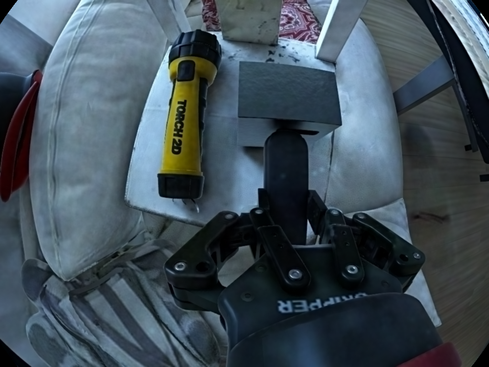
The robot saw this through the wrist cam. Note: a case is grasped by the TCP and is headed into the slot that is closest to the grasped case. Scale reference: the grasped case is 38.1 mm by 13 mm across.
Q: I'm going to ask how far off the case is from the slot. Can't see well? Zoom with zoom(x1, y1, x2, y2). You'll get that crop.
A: zoom(190, 90, 350, 250)
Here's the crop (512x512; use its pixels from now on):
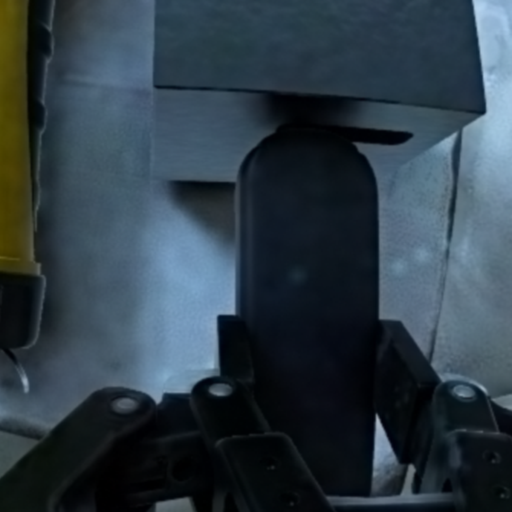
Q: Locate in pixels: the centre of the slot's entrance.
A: [344, 134]
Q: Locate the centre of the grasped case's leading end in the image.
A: [305, 131]
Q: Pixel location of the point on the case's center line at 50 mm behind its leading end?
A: [307, 318]
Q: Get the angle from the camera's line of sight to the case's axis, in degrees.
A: 76°
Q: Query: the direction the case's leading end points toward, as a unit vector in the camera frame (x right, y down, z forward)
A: [0.00, -1.00, -0.02]
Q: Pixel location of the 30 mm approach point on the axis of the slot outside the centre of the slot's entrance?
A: [347, 241]
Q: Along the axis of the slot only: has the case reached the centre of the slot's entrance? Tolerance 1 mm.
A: yes
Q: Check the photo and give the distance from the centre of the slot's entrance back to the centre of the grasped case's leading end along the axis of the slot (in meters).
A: 0.001 m
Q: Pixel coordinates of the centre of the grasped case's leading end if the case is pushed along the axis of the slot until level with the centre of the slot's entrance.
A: [305, 128]
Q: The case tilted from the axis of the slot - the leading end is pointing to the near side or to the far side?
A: near side
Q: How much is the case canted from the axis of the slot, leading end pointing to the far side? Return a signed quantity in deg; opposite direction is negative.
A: -3
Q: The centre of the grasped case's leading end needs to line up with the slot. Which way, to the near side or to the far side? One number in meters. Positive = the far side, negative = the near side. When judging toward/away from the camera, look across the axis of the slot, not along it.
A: 0.006
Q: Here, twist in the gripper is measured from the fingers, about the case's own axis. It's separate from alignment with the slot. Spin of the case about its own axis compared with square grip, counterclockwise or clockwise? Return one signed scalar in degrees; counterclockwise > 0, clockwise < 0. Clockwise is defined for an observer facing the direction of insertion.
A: -6
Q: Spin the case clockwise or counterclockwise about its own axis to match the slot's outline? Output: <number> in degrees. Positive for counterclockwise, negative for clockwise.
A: 3
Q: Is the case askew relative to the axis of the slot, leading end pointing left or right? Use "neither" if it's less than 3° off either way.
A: neither
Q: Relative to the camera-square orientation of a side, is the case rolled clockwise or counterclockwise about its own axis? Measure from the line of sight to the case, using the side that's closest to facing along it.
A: clockwise
